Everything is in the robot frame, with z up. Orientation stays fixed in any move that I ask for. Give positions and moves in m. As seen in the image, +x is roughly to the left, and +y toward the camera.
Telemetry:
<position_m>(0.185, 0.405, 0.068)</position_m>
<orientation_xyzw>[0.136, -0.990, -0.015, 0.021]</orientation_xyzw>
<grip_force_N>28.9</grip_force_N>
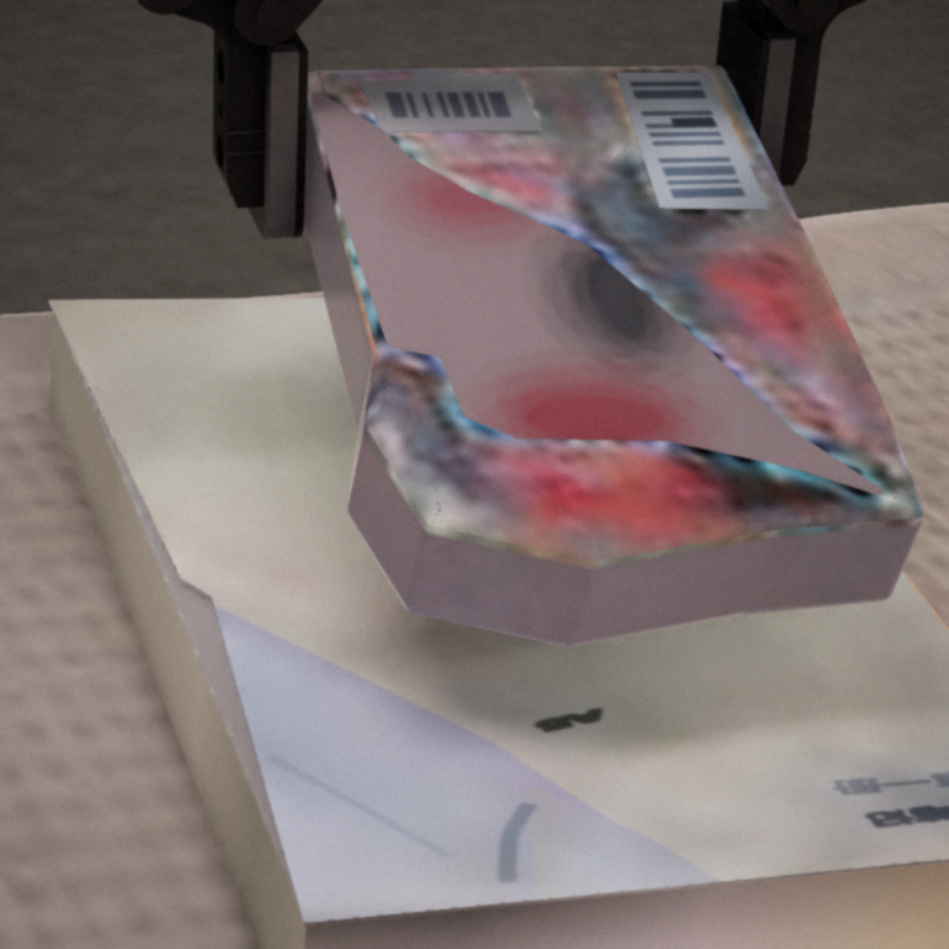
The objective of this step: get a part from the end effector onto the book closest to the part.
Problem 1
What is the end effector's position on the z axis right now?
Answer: 0.068 m

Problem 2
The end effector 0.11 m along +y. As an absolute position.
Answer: (0.185, 0.515, 0.068)
